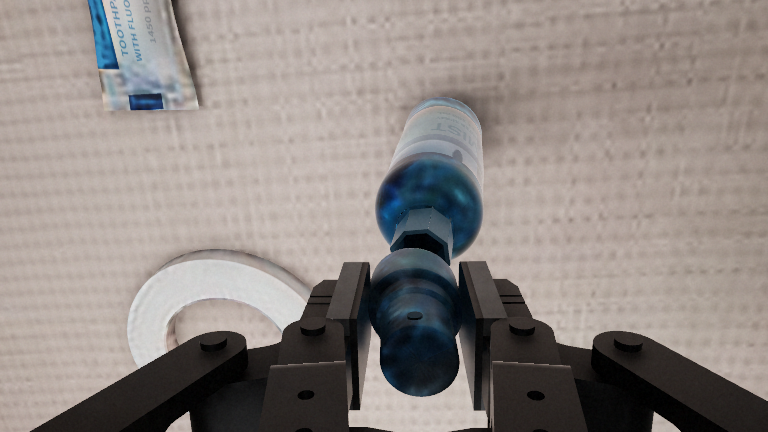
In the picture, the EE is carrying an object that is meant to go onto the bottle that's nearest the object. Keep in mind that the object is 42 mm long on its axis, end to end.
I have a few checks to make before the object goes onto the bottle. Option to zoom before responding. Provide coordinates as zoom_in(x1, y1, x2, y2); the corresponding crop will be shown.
zoom_in(310, 182, 560, 432)
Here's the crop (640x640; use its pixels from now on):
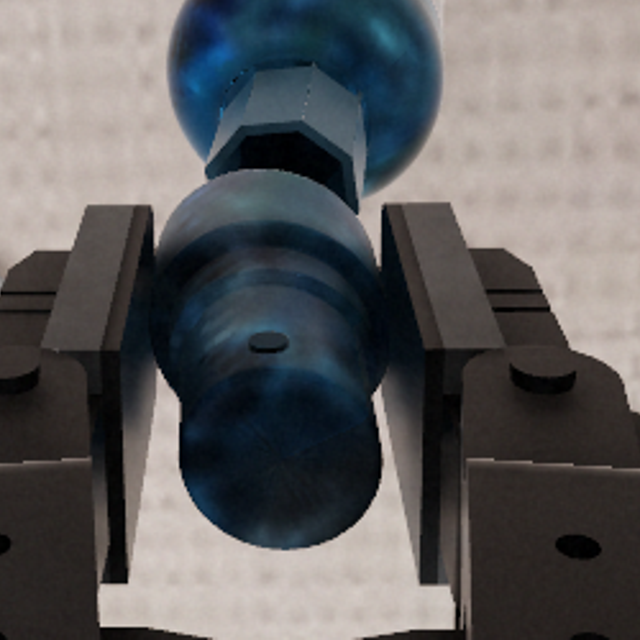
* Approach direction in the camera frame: [0.15, -0.40, 0.90]
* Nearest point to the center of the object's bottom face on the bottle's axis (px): (269, 255)
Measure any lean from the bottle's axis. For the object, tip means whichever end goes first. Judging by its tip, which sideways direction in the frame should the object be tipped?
Right
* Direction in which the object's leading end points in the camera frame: [0.04, -0.27, 0.96]
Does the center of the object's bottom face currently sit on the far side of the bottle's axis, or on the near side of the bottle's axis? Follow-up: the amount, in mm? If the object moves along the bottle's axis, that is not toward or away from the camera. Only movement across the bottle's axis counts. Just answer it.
Far side, 2 mm
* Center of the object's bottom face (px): (265, 269)
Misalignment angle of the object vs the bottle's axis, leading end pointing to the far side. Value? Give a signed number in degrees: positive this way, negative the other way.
9
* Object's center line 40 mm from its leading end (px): (267, 449)
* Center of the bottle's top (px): (281, 191)
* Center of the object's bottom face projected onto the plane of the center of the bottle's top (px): (278, 205)
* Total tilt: 10°
